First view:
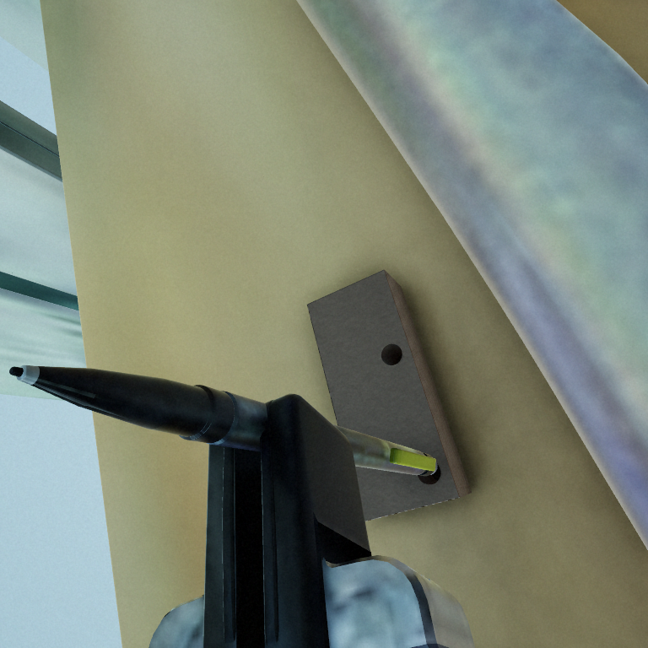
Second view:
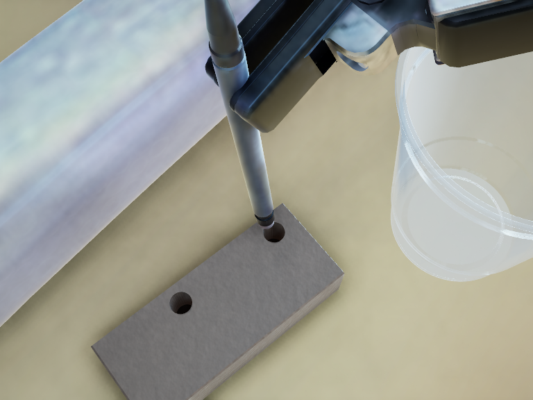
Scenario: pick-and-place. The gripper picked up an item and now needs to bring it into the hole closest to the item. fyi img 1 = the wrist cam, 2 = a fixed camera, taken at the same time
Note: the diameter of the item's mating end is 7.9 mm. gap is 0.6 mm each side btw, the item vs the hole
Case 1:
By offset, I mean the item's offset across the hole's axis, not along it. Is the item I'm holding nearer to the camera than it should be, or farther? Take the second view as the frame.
It's farther than it should be.
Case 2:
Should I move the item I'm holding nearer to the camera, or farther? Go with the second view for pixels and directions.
I should move it nearer.
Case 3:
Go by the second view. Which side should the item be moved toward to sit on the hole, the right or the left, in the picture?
right
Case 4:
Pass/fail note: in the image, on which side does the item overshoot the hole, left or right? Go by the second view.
Left
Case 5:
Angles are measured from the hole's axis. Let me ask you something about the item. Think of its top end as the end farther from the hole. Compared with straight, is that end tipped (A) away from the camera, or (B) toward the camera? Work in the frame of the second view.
B
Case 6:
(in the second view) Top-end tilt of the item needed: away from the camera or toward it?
The top end needs tilting 2° away from the camera.
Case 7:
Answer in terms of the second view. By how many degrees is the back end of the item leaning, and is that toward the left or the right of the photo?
4°, toward the left.
